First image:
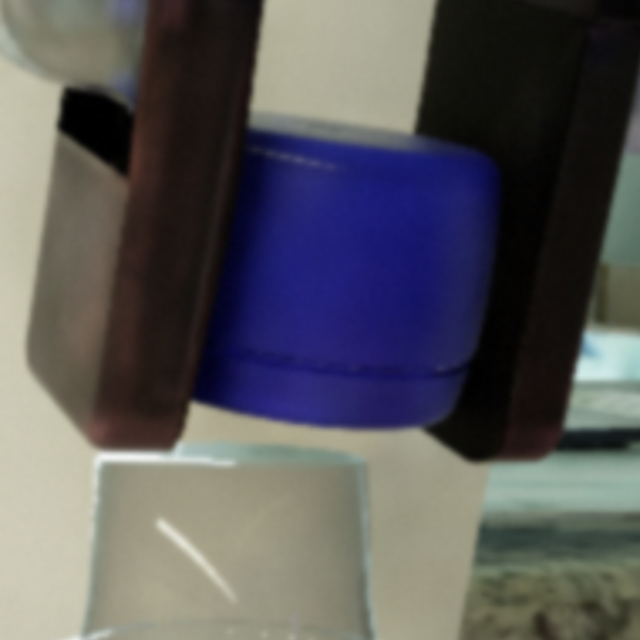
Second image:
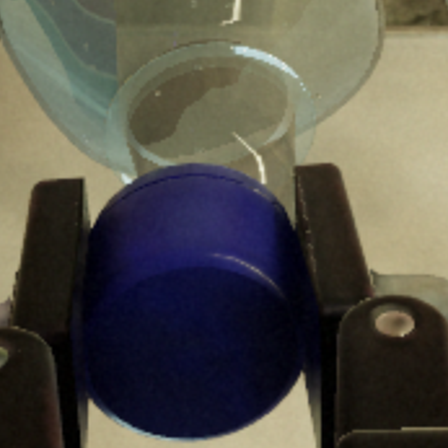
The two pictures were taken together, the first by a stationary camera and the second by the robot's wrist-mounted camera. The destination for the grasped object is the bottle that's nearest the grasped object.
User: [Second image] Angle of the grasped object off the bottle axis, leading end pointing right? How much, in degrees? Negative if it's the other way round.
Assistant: 3
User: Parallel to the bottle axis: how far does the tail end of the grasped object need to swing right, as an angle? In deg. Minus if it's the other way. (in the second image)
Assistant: 3
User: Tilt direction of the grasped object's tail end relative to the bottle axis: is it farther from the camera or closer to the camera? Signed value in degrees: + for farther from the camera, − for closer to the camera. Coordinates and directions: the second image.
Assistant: -10
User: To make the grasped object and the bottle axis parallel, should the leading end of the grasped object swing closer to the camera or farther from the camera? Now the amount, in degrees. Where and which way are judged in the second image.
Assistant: 10° closer
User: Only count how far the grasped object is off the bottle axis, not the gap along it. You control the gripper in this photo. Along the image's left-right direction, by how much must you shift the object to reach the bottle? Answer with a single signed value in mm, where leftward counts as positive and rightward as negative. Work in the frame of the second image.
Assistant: -5 mm
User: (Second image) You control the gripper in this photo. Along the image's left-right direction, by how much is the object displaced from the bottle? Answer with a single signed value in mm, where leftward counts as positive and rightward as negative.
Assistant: +5 mm
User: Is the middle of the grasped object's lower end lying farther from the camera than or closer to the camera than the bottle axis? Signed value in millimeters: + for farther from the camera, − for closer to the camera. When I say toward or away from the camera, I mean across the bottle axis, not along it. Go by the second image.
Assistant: 0
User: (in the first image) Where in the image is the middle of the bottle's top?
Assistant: (233, 457)
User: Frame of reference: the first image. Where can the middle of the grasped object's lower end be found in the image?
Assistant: (287, 384)
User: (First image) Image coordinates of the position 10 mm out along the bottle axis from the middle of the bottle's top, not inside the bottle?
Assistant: (235, 339)
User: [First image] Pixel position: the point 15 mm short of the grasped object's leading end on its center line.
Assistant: (315, 210)
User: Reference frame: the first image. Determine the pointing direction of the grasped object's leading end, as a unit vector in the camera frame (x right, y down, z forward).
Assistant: [-0.14, 0.96, 0.24]
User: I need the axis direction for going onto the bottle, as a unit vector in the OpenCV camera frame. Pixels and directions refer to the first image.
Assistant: [-0.02, 0.99, 0.10]
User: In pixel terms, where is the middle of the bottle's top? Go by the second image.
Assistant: (223, 214)
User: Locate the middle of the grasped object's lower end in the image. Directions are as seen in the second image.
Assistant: (191, 249)
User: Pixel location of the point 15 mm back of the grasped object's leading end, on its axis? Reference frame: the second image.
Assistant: (193, 319)
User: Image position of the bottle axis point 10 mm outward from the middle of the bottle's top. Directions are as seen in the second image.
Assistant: (230, 265)
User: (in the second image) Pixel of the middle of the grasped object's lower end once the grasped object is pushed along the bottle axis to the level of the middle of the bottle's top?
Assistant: (188, 218)
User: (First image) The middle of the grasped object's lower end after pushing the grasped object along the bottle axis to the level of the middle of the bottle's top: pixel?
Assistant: (285, 455)
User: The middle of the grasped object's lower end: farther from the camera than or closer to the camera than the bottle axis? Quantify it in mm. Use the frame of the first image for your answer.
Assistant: 2 mm farther
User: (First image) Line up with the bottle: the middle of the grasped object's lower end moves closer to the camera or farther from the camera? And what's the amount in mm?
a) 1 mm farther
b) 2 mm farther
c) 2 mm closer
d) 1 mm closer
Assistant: c
